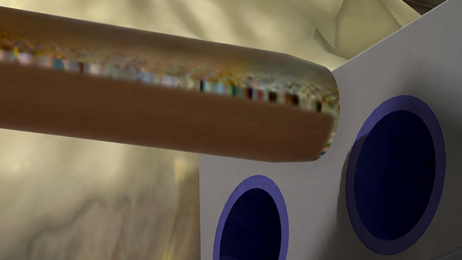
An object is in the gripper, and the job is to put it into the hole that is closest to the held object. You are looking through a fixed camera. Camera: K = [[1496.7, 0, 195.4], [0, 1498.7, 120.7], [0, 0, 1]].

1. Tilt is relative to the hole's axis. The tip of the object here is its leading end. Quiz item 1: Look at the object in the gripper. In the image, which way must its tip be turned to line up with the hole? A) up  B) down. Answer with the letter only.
B
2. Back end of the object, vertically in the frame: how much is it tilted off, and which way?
3°, down
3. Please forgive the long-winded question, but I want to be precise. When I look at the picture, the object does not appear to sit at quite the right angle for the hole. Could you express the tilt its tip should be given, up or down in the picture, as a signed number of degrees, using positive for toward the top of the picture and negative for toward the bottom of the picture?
-3°
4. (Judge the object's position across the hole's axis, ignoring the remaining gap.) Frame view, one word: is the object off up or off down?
up
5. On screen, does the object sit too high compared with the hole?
Yes
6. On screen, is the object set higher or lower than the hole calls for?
higher
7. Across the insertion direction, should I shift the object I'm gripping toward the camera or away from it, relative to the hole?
I should shift it toward the camera.
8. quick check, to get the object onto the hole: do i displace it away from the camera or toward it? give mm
toward the camera, 14 mm
